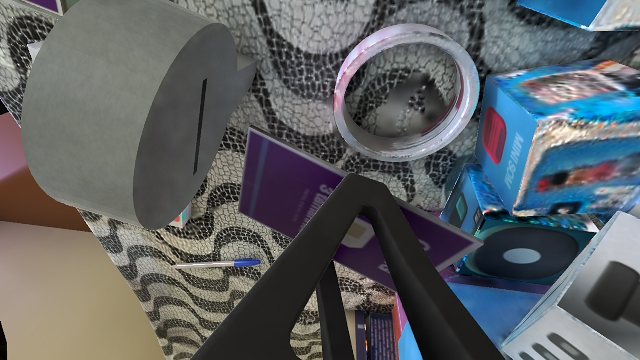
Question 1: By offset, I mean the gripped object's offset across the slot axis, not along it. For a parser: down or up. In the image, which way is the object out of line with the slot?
down

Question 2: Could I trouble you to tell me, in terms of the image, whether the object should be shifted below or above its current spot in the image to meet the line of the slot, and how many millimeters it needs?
Above, 12.1 mm

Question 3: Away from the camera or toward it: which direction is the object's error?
Toward the camera.

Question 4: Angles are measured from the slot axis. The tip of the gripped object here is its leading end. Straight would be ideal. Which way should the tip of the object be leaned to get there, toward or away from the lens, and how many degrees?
Toward the lens, 9°

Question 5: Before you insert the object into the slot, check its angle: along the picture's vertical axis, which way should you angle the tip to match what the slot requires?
Down

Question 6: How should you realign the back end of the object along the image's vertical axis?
Tilt it up

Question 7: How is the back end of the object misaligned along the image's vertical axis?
Tilted down
